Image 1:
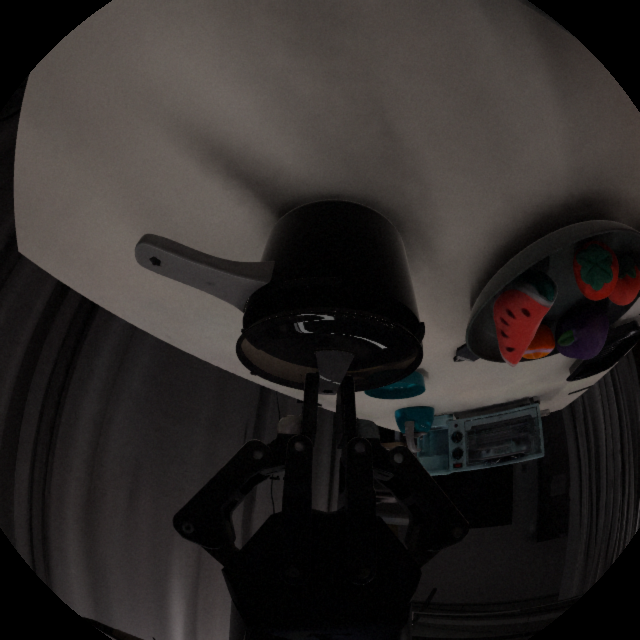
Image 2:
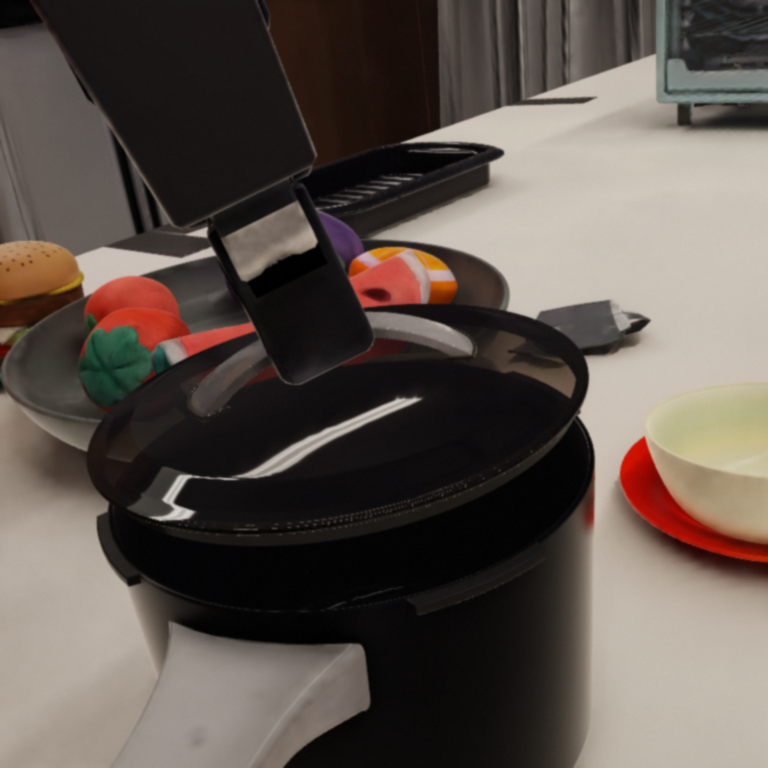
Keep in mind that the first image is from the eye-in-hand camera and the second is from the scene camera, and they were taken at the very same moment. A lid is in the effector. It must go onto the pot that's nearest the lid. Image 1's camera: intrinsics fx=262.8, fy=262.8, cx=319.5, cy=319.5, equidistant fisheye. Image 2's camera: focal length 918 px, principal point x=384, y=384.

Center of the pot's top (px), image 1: x=331, y=340
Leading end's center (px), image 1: x=329, y=358
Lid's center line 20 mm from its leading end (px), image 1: x=327, y=389
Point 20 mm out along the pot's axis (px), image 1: x=329, y=369
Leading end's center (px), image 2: x=339, y=410
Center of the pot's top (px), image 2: x=348, y=457
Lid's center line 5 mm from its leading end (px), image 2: x=336, y=390
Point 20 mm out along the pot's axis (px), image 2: x=336, y=380
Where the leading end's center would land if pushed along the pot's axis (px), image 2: x=347, y=458
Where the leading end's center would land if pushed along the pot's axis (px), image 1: x=330, y=339

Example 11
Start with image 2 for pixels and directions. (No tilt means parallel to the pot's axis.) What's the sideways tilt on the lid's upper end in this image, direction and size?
Left, 2°

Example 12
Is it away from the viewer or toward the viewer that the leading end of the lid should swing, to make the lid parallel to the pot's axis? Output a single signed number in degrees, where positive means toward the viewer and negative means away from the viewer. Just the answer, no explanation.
-1

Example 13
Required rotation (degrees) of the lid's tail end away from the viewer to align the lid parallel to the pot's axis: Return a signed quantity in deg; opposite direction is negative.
-1

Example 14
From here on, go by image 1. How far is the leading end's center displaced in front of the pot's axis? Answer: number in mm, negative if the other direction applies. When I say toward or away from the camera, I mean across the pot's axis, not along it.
0.4
